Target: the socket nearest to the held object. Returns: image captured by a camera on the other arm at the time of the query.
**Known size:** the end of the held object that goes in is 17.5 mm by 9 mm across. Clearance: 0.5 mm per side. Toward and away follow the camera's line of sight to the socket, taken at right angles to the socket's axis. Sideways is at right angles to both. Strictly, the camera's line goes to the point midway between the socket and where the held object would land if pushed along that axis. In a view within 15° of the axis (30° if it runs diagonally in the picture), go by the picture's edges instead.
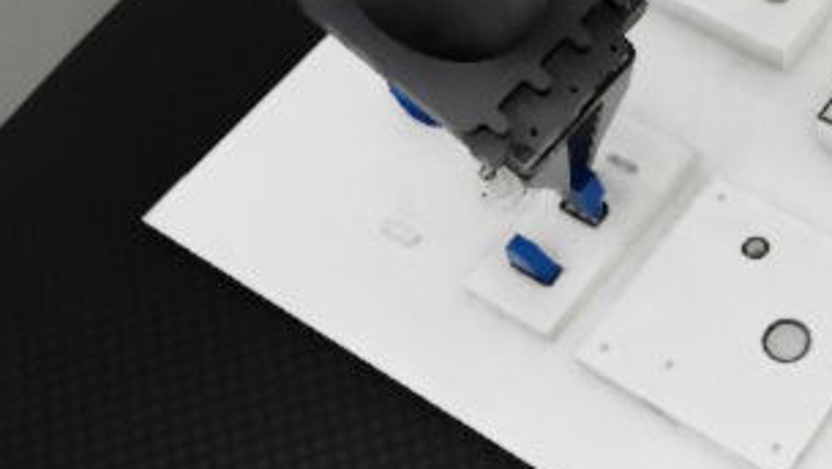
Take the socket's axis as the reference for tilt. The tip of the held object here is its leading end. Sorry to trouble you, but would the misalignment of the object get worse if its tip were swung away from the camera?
Yes
